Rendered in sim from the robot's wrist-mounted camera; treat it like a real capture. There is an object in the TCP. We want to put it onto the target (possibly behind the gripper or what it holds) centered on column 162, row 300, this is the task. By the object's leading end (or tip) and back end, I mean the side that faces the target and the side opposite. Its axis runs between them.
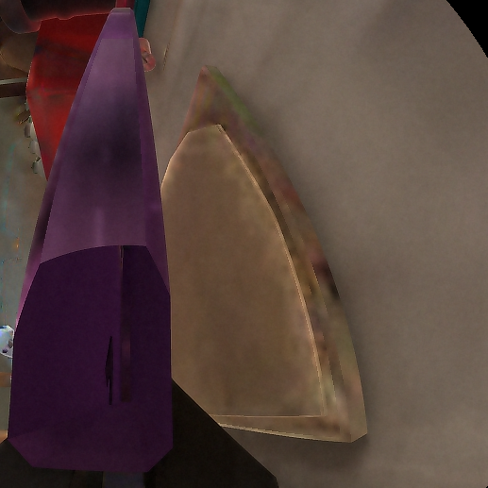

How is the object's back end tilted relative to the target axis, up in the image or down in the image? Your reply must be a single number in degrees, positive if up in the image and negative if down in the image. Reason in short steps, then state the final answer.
Leading end at x=134, y=260
10 mm back along its center line: x=113, y=261
If it were straight, that would be at x=113, y=261
The difference has a component of 0.5 px up in the image
At about 2.03 px/mm, that's 0.5 / 2.03 = 0.2 mm
Its back end leans asin(0.2 / 10) = 1° that way, so its leading end points down in the image
=> 1

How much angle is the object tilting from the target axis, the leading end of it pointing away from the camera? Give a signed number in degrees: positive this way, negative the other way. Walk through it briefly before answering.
If it were straight, the object would be seen about 81° from end-on
It's seen about 89° from end-on
Its back end leans 89 - 81 = 8° away from the camera, so its leading end points toward the camera
=> -8

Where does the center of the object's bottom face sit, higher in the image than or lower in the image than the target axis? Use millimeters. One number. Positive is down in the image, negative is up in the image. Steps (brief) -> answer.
Leading end at x=134, y=260, target at x=162, y=300
Gap along the axis ≈ 19.4 mm
Pushed straight on, it lands at x=171, y=260
Its miss has a component of 39.6 px up in the image
Scale that way ≈ 1.85 px/mm
Offset = 39.6 / 1.85 = 21.4 mm
=> -21.4

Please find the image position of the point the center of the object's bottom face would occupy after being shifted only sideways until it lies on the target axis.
x=129, y=301
